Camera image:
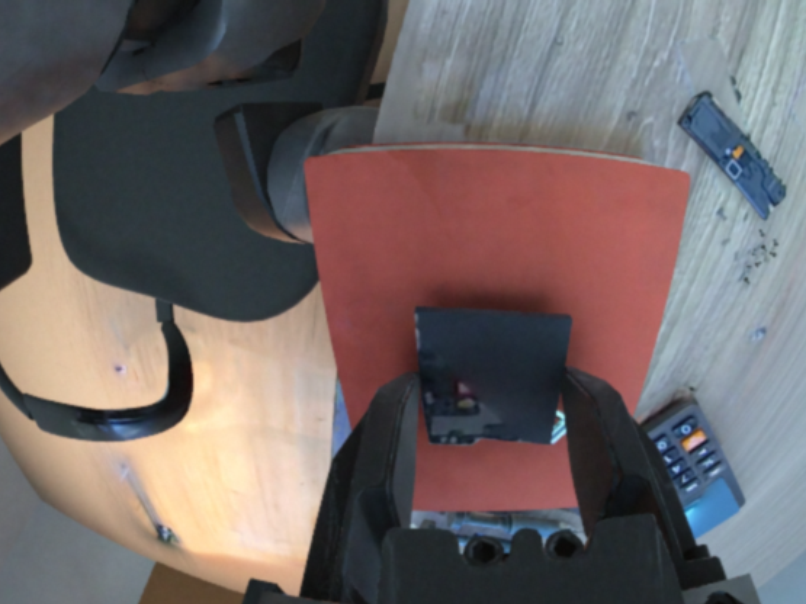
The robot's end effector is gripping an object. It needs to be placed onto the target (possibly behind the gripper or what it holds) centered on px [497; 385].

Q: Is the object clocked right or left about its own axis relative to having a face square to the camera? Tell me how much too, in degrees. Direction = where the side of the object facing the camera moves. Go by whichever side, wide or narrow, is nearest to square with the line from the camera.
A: right, 8 deg
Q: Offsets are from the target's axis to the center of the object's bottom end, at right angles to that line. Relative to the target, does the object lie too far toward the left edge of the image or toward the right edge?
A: It lies too far toward the left edge.
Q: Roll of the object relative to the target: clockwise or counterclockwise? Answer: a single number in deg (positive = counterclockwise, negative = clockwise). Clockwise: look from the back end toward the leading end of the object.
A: -1
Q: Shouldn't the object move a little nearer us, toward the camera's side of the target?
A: No
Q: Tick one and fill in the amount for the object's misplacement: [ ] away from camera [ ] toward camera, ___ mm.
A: Toward camera, 12.4 mm
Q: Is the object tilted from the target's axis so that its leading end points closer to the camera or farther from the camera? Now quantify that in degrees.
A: closer, 7 deg
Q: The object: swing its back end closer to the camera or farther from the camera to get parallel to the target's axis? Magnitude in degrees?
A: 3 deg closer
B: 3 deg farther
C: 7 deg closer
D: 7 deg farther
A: C
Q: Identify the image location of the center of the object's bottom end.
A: [493, 384]
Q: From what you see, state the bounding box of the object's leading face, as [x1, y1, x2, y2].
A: [414, 306, 581, 441]
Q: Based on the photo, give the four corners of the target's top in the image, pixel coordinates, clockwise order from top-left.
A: [301, 157], [693, 168], [599, 505], [371, 510]
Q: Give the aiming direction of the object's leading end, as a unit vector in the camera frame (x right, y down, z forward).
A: [-0.01, -0.64, 0.77]
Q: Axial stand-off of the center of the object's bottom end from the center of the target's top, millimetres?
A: 14.9 mm
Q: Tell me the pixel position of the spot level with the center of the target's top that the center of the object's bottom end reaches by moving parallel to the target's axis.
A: [490, 357]
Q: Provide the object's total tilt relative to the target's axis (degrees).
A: 7 deg
